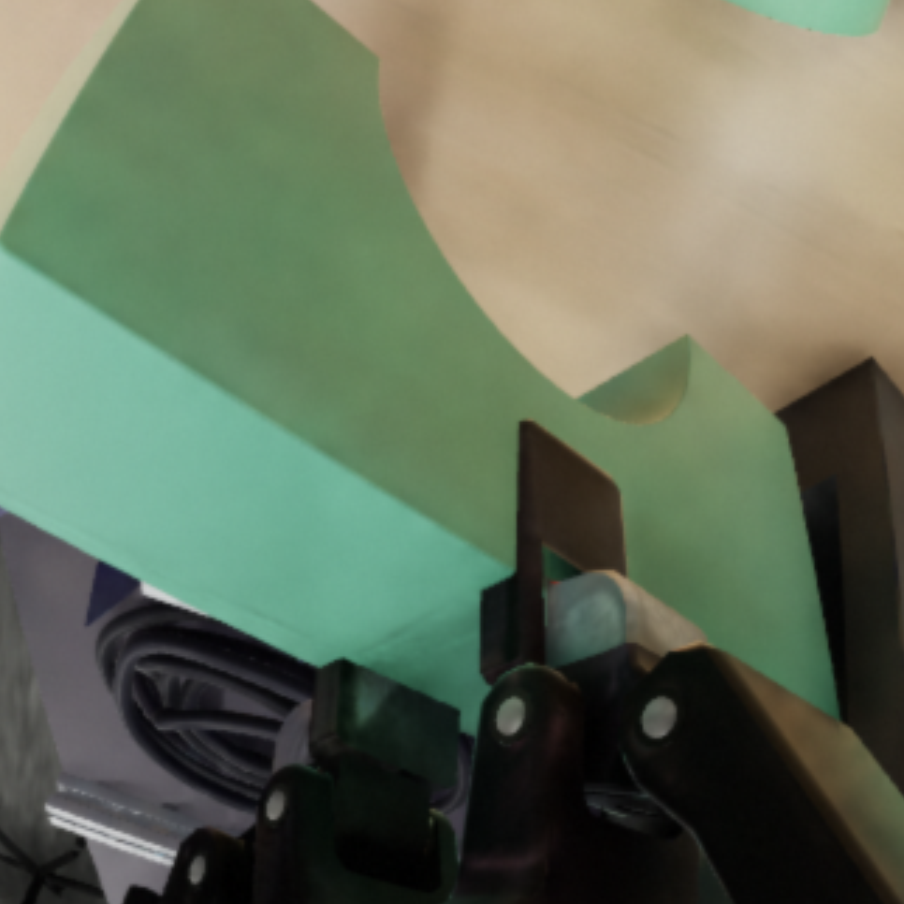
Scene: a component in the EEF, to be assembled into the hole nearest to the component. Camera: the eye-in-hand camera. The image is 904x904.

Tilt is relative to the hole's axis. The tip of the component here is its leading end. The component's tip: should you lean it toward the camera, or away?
toward
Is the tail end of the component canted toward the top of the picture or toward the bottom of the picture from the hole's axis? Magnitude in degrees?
4.9 degrees down
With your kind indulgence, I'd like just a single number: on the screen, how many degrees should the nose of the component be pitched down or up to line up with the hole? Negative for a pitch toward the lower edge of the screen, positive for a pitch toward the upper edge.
-4.9°
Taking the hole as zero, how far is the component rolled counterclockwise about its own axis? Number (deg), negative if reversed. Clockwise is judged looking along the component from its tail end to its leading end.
1.0
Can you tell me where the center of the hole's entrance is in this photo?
(765, 640)
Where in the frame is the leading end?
(737, 613)
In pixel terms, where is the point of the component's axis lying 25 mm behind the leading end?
(664, 563)
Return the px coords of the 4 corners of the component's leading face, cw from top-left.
(649, 496), (787, 426), (849, 763), (676, 818)
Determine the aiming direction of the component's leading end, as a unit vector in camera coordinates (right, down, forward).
[0.66, 0.47, 0.59]
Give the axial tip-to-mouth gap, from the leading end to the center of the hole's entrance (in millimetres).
10.0
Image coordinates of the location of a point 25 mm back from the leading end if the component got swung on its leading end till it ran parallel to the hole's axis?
(656, 540)
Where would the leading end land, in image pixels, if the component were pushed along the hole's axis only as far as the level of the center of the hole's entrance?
(766, 639)
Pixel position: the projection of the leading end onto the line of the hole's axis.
(736, 614)
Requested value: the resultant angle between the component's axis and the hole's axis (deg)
14.4
